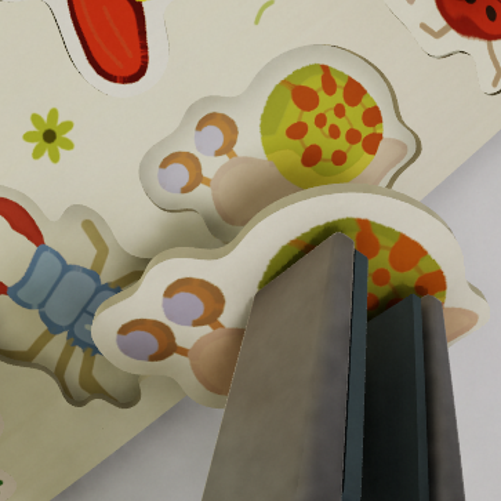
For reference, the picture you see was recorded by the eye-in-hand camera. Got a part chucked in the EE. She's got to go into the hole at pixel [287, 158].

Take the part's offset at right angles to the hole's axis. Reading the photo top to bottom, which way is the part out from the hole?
Toward the bottom
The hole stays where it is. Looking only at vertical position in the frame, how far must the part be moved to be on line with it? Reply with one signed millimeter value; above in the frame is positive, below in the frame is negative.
+23 mm
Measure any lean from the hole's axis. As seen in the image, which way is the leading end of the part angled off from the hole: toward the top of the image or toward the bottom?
top
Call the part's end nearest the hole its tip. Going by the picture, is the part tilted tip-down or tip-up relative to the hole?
tip-up
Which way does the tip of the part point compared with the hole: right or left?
Right
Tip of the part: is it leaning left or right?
Right.
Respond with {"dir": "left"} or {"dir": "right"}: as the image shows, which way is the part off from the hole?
{"dir": "left"}
